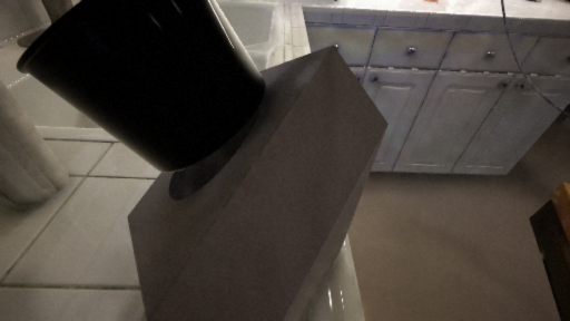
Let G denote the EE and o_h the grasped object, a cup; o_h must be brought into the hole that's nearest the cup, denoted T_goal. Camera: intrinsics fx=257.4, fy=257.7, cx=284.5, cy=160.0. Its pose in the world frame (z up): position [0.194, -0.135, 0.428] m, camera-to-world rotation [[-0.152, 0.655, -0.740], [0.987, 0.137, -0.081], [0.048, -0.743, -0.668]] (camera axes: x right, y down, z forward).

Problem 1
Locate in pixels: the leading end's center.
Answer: (211, 122)
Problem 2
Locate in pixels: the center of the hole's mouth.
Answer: (213, 139)
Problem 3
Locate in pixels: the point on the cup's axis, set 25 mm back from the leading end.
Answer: (176, 83)
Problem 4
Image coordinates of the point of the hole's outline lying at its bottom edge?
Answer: (168, 194)
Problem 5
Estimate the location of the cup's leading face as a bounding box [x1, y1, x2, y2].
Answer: [159, 80, 267, 174]
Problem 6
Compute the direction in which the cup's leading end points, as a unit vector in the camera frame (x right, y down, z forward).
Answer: [0.50, 0.65, 0.57]
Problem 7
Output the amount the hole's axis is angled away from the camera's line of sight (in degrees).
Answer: 74
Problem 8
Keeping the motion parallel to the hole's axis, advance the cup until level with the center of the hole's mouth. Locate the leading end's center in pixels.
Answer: (221, 130)
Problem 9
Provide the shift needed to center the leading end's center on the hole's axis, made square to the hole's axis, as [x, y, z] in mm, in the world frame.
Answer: [3.1, -3.9, -4.1]
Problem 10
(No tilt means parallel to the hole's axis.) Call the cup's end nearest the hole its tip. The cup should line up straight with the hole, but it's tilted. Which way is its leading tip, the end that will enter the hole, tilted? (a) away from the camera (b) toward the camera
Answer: a
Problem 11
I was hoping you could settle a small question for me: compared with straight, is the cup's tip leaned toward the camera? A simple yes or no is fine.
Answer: No
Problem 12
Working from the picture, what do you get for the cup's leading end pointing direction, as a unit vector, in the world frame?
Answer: [-0.07, 0.54, -0.84]
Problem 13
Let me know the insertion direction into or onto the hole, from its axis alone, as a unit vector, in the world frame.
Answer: [-0.11, 0.67, -0.73]
